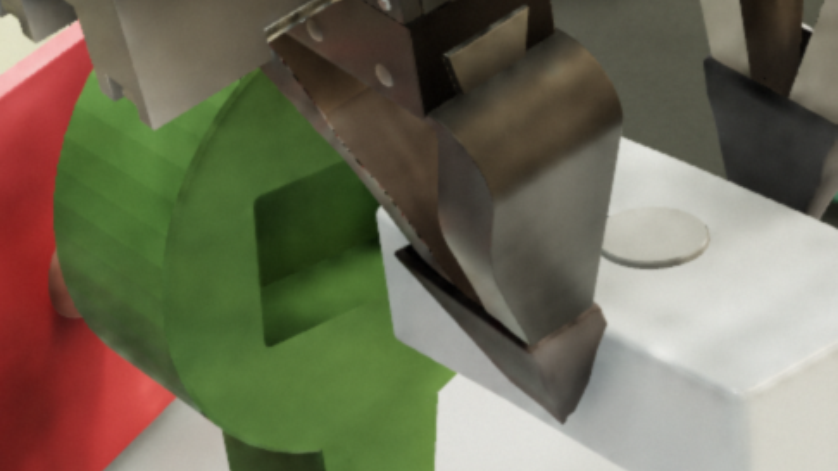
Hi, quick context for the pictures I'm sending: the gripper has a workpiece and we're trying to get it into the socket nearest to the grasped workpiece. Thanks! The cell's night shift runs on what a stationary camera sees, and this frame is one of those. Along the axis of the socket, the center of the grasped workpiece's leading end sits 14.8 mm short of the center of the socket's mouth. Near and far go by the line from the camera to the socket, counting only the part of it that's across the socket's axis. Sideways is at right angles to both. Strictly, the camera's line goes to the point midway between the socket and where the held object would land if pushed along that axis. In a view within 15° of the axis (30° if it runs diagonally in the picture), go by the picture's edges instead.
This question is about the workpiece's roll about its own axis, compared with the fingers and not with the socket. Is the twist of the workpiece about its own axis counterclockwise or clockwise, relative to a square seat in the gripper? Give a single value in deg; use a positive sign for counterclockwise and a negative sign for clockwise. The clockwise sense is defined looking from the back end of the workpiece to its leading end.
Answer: -10
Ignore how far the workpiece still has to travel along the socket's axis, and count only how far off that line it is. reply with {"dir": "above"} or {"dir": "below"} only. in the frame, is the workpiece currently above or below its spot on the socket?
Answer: {"dir": "above"}
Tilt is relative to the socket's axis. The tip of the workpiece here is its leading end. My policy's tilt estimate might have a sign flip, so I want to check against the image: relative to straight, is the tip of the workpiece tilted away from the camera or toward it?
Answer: The tip is tilted away from the camera.
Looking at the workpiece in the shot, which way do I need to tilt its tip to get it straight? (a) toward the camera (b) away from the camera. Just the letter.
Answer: a
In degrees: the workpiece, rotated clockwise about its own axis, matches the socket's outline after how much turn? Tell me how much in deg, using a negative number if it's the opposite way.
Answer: 3
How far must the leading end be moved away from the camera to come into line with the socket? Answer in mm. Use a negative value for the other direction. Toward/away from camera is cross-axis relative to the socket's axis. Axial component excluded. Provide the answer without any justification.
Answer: -5.8
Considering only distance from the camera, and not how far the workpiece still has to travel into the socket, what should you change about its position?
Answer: Move it closer to the camera
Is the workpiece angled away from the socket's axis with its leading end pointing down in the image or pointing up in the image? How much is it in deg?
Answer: down, 1 degree
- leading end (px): (482, 224)
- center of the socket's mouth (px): (371, 225)
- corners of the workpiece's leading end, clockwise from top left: (369, 206), (573, 114), (587, 242), (389, 337)
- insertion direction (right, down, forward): [-0.60, -0.34, 0.72]
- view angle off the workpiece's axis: 43 degrees
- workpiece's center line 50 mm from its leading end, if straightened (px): (726, 356)
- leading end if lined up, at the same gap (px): (433, 261)
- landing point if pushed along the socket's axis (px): (419, 191)
